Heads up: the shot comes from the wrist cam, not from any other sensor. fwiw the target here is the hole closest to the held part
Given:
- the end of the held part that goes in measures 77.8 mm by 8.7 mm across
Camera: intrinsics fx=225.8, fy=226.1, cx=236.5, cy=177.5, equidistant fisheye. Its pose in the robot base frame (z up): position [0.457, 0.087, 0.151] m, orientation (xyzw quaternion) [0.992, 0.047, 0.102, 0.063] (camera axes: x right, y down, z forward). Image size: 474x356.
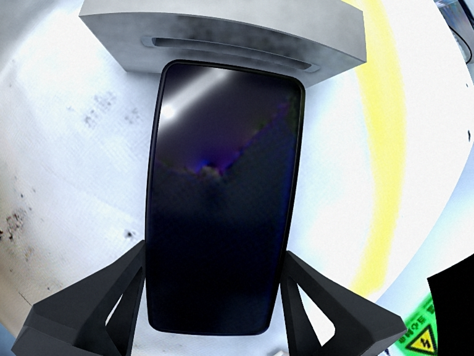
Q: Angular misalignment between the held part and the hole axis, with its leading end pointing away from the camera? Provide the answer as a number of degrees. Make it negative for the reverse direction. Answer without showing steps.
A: 2

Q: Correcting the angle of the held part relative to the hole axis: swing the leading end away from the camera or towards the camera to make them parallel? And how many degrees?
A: towards, 2 degrees

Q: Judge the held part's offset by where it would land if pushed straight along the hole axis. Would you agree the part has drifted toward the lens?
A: No

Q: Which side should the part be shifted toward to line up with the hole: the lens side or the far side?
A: the lens side

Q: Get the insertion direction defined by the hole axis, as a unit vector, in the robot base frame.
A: [0.00, 1.00, 0.00]

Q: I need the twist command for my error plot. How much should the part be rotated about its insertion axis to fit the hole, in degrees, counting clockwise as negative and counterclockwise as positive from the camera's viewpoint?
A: -4°

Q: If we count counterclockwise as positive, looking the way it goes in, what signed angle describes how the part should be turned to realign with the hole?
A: -4°

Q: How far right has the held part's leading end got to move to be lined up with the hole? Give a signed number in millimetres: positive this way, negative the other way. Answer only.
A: -2.5

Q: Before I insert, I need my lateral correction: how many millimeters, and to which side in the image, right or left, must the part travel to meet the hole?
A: 2.5 mm, left

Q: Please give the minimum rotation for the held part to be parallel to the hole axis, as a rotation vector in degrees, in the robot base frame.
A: [2, 0, 1]

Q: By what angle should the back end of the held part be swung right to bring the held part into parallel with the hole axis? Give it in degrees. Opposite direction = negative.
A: 1
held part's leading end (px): (237, 67)
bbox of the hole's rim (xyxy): [152, 37, 311, 69]
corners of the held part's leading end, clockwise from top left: (171, 57), (301, 77), (295, 82), (173, 63)
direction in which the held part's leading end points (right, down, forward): [0.12, -0.99, -0.07]
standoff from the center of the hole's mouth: 3.5 mm
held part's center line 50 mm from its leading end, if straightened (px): (226, 160)
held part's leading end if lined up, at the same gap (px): (233, 56)
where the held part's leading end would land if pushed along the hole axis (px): (237, 61)
